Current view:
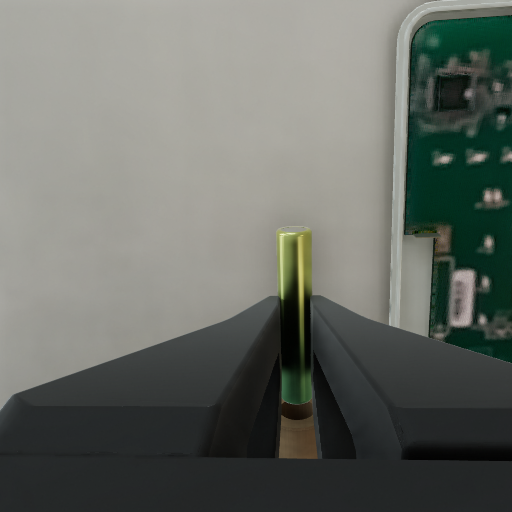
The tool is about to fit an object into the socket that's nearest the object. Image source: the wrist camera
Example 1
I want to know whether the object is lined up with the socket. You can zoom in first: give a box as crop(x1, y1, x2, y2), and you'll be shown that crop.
crop(160, 290, 370, 500)
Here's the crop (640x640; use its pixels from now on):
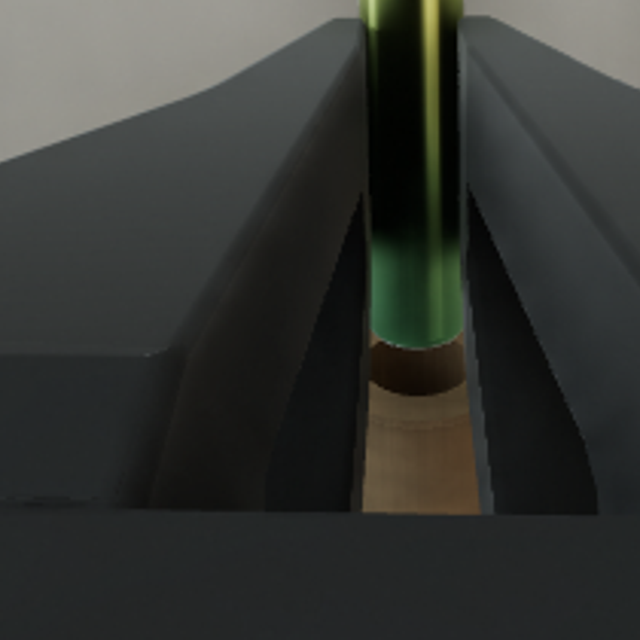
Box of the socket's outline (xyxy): [363, 332, 472, 396]
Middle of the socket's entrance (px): (417, 363)
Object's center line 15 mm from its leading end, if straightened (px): (411, 159)
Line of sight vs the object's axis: 59 degrees
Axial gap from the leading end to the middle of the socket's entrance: 6.2 mm
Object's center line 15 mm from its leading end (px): (413, 157)
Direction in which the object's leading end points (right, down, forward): [0.04, 0.97, 0.26]
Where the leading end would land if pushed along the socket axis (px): (419, 401)
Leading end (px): (416, 333)
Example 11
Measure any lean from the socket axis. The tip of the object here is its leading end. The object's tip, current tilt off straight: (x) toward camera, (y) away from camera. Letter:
x
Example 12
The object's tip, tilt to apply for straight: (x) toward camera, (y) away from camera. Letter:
y
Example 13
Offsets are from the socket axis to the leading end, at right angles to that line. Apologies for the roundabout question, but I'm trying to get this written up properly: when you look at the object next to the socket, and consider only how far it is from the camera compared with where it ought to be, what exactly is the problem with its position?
It's too close to the camera
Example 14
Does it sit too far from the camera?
No.
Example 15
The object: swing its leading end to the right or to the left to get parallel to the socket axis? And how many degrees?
1 degree right
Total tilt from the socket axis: 2 degrees
